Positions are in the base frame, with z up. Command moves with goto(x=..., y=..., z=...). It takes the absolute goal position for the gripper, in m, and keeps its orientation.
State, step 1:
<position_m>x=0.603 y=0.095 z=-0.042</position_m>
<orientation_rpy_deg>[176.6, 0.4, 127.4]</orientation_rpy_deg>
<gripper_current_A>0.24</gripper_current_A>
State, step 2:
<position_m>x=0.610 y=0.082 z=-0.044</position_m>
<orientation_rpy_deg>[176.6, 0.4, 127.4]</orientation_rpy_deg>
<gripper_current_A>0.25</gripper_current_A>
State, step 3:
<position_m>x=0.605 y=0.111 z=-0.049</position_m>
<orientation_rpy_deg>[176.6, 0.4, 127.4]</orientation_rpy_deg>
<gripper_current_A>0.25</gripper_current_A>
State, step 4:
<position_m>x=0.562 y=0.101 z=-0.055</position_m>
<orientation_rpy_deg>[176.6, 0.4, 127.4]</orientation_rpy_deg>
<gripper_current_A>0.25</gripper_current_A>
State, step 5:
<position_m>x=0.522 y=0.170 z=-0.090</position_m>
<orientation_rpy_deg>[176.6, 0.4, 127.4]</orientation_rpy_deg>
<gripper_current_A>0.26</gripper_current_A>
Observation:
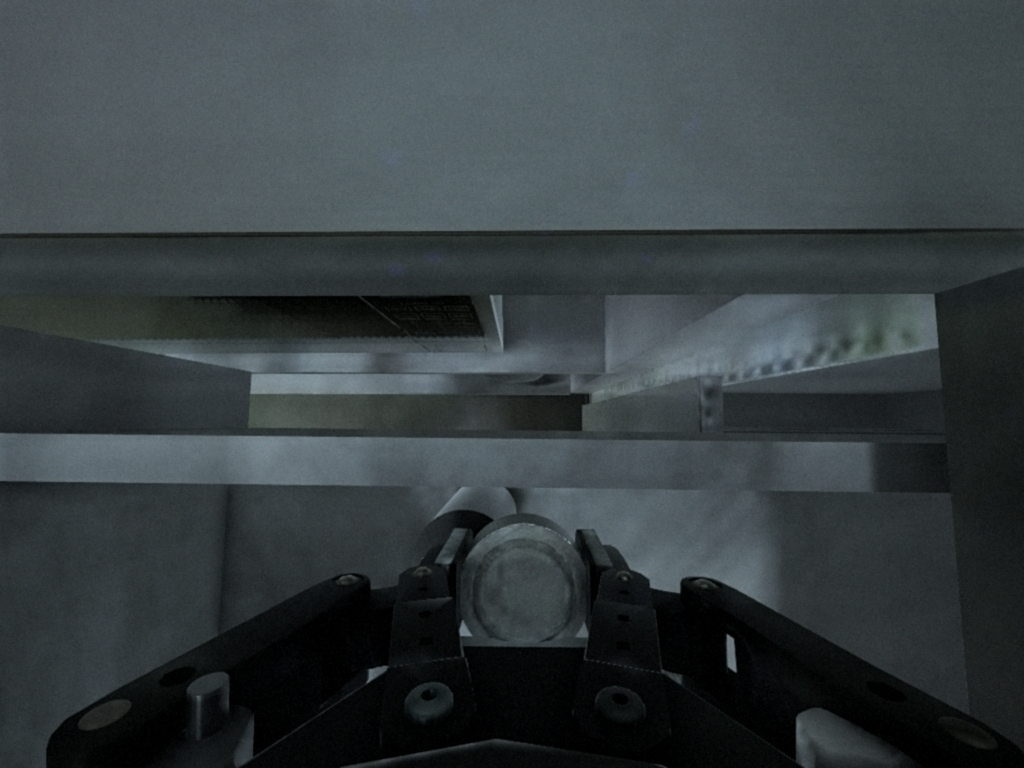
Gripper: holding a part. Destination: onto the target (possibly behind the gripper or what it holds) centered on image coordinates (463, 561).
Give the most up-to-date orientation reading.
[176.6, 0.4, 127.4]
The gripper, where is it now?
x=0.522 y=0.170 z=-0.090
